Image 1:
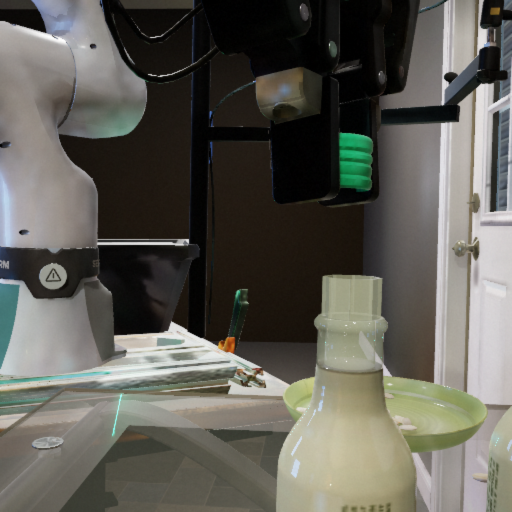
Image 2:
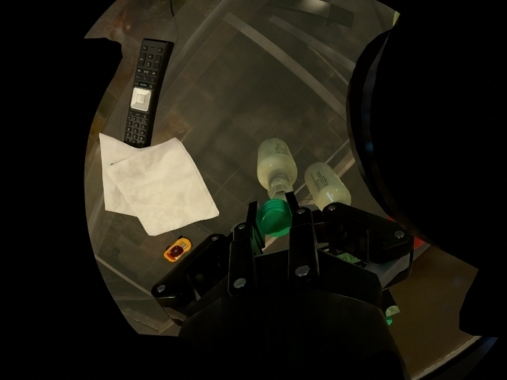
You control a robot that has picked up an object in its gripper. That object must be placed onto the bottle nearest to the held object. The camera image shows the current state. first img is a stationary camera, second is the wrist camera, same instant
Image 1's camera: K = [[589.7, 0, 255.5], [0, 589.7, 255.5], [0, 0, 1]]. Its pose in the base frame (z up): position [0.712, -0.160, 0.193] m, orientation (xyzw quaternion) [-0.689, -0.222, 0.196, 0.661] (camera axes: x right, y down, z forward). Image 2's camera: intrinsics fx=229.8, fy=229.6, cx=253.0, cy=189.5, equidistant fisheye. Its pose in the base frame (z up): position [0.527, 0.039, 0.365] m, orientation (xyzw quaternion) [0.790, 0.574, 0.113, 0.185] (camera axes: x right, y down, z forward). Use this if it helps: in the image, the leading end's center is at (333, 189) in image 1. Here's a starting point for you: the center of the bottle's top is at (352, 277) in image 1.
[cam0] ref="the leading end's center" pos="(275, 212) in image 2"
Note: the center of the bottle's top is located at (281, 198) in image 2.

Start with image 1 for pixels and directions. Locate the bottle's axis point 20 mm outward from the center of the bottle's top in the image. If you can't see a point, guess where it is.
(353, 219)

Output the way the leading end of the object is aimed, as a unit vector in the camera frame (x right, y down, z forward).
[-0.03, 1.00, 0.05]

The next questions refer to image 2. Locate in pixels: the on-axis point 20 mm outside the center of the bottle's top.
(283, 209)

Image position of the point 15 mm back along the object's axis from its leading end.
(276, 222)

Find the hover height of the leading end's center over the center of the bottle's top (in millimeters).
29.9 mm

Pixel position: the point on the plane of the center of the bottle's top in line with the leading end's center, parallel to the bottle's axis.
(273, 195)

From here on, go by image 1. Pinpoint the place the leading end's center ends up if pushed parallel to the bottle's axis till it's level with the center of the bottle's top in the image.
(330, 277)

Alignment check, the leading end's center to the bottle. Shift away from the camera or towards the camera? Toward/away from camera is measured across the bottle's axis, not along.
away

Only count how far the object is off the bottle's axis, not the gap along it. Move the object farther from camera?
Yes

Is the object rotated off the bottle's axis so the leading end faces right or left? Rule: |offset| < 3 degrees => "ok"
ok

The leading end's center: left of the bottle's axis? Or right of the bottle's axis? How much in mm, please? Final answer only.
left, 7.4 mm

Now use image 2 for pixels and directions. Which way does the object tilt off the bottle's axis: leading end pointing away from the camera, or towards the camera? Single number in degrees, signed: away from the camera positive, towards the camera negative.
-1

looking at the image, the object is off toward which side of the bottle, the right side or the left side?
the left side

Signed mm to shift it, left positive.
-6.7 mm
